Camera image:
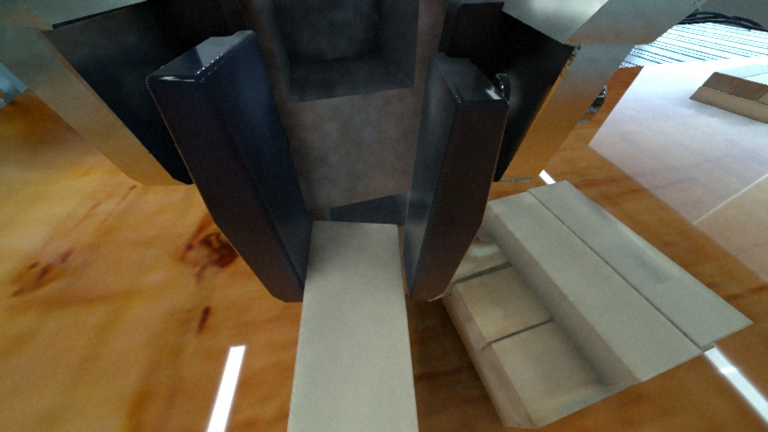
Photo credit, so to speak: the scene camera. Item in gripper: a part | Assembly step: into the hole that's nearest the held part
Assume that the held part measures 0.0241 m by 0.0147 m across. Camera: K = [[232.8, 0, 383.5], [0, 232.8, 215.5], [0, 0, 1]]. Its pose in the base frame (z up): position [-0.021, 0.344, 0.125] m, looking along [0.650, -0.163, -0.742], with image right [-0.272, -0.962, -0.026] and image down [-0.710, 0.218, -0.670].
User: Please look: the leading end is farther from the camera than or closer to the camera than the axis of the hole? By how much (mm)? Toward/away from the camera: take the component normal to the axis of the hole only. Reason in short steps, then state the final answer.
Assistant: Leading end at (354, 233), hole at (368, 218)
Gap along the axis ≈ 4.3 mm
Pushed straight in, it lands at (352, 223)
Its miss has a component of 0.8 px farther from the camera
Scale that way ≈ 2.05 px/mm
Offset = 0.8 / 2.05 = 0.4 mm
So: farther, 0.4 mm

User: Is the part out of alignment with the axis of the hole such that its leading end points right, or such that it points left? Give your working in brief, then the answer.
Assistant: Leading end at (354, 233)
30 mm back along its center line: (353, 344)
If it were straight, that would be at (379, 335)
The difference has a component of 30.1 px left
At about 4.38 px/mm, that's 30.1 / 4.38 = 6.9 mm
Its rear end leans asin(6.9 / 30) = 13° that way, so its leading end points right
So: right

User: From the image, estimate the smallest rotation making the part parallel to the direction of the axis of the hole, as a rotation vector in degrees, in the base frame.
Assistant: [0, 10, 13]

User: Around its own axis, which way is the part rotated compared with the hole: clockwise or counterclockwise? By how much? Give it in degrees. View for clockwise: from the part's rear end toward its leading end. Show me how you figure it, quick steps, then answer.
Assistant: Across its leading end, its midline runs from (314, 232) to (392, 235)
Matched to the hole, that would run from (315, 235) to (393, 231)
So it's rolled about 11° clockwise
So: clockwise, 11°

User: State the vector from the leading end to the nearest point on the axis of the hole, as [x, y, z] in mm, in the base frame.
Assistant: [0.0, -5.6, 0.8]

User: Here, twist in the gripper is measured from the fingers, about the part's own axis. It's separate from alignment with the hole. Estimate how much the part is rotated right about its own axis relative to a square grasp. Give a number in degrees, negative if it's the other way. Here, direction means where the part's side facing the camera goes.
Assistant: 10

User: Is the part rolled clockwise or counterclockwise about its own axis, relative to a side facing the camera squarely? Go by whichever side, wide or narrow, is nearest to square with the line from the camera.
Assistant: clockwise

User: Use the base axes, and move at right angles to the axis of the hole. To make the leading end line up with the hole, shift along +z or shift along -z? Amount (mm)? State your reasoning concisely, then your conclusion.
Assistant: Move right ≈ 5.7 mm, along [0.00, -1.00, 0.08]
Move farther from the camera ≈ -0.4 mm, along [0.00, -0.08, -1.00]
z: 5.7 × 0.08 + -0.4 × -1.0 = 0.9 mm
So: +z, 0.9 mm

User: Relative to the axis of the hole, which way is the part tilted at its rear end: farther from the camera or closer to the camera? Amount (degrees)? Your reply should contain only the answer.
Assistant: farther, 9°

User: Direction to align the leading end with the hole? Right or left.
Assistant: right
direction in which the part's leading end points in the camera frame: [-0.06, -0.84, 0.53]
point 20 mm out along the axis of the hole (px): (386, 271)
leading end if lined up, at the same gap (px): (372, 228)
